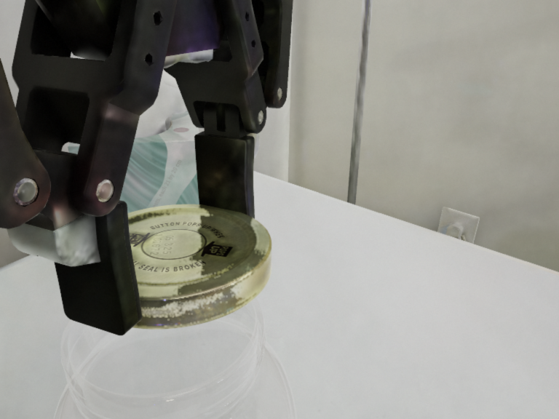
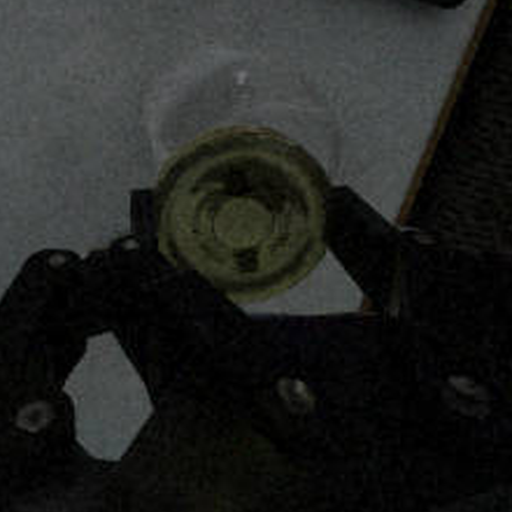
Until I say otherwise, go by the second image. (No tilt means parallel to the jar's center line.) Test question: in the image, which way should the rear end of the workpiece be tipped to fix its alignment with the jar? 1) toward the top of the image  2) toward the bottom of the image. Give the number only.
1
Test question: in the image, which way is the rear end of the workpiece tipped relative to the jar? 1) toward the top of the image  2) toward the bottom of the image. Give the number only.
2
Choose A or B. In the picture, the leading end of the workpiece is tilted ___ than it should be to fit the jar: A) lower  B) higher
B
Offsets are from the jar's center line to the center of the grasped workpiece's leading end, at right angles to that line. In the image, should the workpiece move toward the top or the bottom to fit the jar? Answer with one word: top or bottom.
top
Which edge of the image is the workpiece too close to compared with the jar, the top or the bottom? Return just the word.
bottom
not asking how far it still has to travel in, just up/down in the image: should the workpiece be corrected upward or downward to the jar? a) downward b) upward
b
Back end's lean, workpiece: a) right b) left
b
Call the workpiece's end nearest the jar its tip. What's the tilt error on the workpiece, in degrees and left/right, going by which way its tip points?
3.6° right
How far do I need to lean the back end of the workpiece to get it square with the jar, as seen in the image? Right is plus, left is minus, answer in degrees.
3.6°
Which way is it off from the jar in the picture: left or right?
Left
